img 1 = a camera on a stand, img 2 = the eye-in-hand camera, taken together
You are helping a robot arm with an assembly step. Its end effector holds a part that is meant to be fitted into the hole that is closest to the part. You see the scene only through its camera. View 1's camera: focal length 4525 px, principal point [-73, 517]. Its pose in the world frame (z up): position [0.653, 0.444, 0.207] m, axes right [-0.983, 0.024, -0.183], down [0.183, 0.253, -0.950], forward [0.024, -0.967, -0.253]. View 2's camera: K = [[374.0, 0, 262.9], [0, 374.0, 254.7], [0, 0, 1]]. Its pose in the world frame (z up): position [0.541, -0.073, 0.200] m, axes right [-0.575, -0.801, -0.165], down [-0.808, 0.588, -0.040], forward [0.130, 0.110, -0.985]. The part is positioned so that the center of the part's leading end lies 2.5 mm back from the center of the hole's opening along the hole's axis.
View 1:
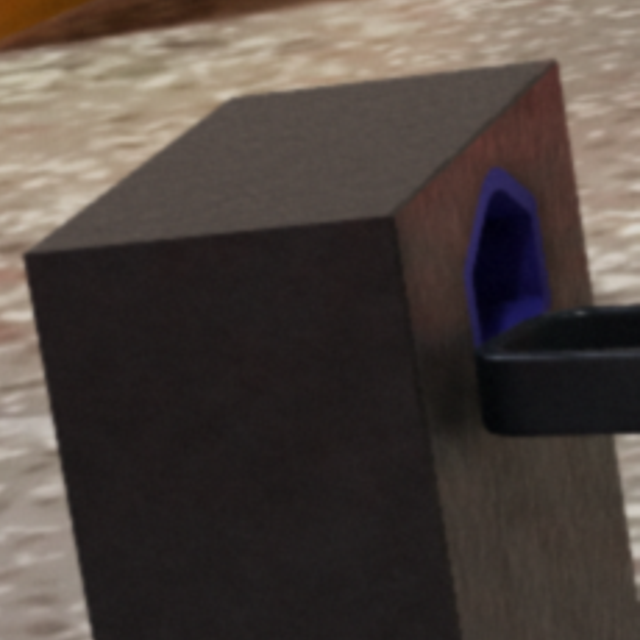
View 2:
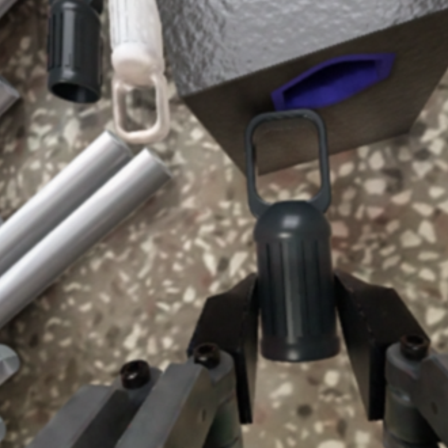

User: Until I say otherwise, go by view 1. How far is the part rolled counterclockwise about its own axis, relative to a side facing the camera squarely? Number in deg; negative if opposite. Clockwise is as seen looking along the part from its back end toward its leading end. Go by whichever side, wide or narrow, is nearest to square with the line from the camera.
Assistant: 13
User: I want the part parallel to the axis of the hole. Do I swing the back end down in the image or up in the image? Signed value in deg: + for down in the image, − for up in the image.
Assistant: -3
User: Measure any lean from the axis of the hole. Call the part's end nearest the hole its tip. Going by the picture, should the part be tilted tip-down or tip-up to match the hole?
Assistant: tip-down
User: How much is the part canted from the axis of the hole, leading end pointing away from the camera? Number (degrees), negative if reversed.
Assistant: 10
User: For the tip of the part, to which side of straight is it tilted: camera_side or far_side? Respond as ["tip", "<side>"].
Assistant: ["tip", "far_side"]
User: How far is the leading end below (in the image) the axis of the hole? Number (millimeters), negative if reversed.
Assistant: 10.3
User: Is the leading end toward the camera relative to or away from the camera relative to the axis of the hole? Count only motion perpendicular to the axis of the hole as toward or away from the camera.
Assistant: Toward
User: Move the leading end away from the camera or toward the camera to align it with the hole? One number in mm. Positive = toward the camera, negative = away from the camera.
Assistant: -15.4
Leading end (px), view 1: [503, 371]
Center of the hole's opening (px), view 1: [508, 287]
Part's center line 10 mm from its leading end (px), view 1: [579, 369]
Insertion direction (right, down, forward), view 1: [-0.92, 0.08, 0.38]
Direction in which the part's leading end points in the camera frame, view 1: [-0.85, 0.01, 0.53]
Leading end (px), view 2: [283, 115]
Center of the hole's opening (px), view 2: [331, 84]
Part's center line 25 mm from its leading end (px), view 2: [288, 186]
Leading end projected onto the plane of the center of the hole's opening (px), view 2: [282, 109]
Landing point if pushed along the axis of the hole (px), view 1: [483, 373]
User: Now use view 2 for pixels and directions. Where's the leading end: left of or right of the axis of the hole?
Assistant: Left
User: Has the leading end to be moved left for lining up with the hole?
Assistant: No
